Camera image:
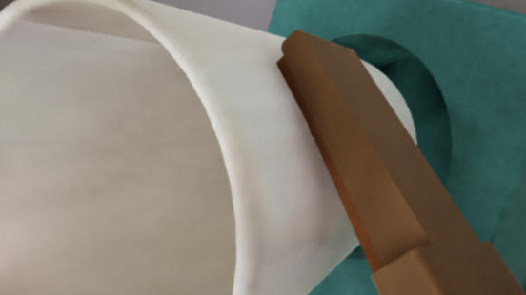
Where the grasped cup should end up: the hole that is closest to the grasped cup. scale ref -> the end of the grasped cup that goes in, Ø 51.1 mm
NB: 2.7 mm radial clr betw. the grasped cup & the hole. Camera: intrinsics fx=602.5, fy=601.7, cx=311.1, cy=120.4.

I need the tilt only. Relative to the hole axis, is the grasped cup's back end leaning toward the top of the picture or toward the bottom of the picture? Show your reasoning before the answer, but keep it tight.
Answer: Leading end at x=333, y=143
50 mm back along its center line: x=195, y=178
If it were straight, that would be at x=169, y=125
The difference has a component of 48.2 px toward the bottom of the picture
At about 5.69 px/mm, that's 48.2 / 5.69 = 8.5 mm
Its back end leans asin(8.5 / 50) = 10° that way, so its leading end points toward the top of the picture
Answer: Down
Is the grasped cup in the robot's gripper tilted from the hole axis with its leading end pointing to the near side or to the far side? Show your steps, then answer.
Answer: Leading end at x=333, y=143
50 mm back along its center line: x=195, y=178
If it were straight, that would be at x=169, y=125
The difference has a component of 26.4 px to the near side
At about 3.73 px/mm, that's 26.4 / 3.73 = 7.1 mm
Its back end leans asin(7.1 / 50) = 8° that way, so its leading end points to the far side
Answer: Far side
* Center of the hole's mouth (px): x=347, y=145
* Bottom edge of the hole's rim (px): x=335, y=257
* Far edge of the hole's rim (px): x=264, y=136
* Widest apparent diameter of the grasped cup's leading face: 180 px
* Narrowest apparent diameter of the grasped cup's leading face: 157 px
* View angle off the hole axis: 35 deg
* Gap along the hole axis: 5.9 mm
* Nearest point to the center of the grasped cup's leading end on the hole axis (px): x=333, y=143
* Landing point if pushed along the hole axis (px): x=346, y=145
